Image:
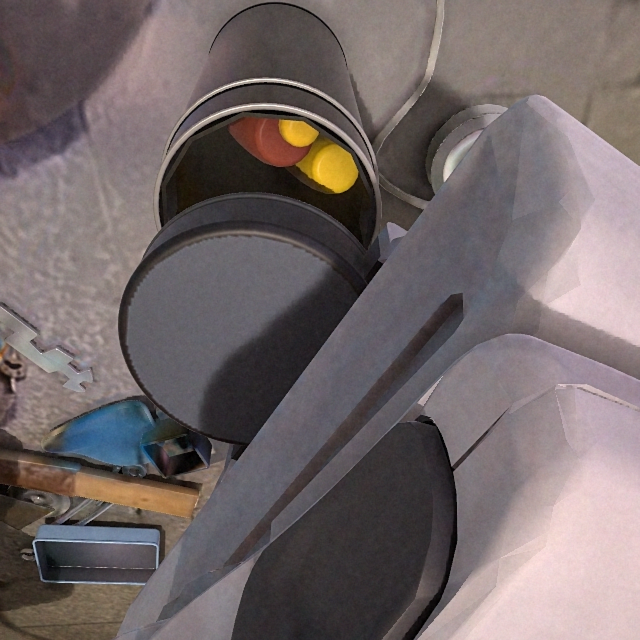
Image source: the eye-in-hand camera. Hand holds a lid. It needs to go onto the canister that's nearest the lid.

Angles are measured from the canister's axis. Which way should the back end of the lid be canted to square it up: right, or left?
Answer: It should be canted right.
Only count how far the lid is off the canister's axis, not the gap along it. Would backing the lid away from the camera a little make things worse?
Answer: Yes
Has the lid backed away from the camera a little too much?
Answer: Yes
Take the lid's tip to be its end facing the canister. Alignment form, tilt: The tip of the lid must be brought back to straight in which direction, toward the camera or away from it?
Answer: The tip must be brought back 5.7° toward the camera.
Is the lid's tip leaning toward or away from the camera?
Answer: It's leaning away from the camera.
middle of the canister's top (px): [268, 219]
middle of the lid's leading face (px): [260, 310]
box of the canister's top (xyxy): [153, 105, 380, 310]
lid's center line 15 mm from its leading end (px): [254, 335]
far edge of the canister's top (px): [263, 310]
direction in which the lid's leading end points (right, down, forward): [0.04, -0.52, 0.85]
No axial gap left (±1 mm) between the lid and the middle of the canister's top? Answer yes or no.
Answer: no
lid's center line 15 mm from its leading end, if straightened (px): [258, 339]
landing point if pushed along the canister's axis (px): [262, 268]
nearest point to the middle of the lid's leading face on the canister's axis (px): [266, 259]
